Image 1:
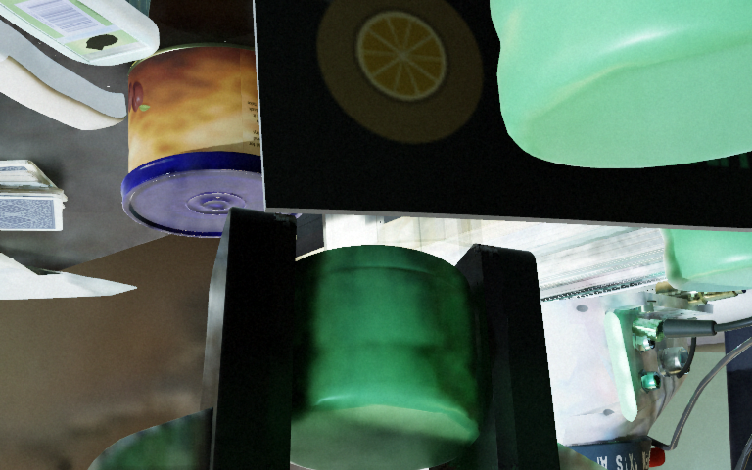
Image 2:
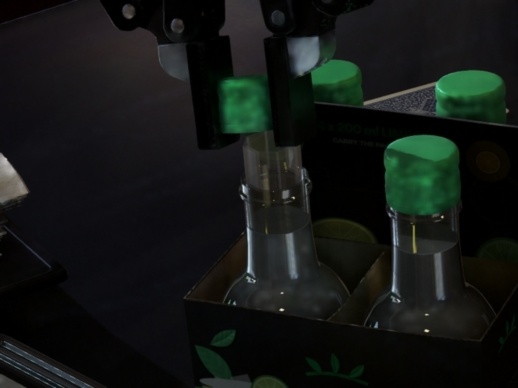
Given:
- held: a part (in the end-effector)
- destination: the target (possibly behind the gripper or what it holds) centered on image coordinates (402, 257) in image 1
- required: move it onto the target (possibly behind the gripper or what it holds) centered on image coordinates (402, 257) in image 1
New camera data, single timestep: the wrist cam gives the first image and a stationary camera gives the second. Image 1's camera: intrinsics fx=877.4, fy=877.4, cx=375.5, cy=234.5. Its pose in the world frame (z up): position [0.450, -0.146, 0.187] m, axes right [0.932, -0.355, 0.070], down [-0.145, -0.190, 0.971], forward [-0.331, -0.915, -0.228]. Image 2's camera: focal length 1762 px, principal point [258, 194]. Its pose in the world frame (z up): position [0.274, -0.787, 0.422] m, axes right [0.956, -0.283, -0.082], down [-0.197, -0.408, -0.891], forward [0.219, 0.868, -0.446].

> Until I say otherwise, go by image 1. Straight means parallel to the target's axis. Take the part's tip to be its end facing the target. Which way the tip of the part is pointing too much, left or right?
It points too much to the right.

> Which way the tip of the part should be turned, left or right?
It should be turned to the left.

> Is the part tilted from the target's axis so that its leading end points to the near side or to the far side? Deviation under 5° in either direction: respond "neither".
far side
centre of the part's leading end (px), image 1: [369, 297]
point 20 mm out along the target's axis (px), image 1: [415, 420]
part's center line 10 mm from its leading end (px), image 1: [370, 372]
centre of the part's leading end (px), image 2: [257, 129]
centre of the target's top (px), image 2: [271, 141]
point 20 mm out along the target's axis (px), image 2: [266, 88]
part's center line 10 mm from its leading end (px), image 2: [254, 100]
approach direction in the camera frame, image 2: [0.08, 0.89, 0.45]
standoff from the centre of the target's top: 5 mm
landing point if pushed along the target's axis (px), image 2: [258, 141]
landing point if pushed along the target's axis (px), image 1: [366, 259]
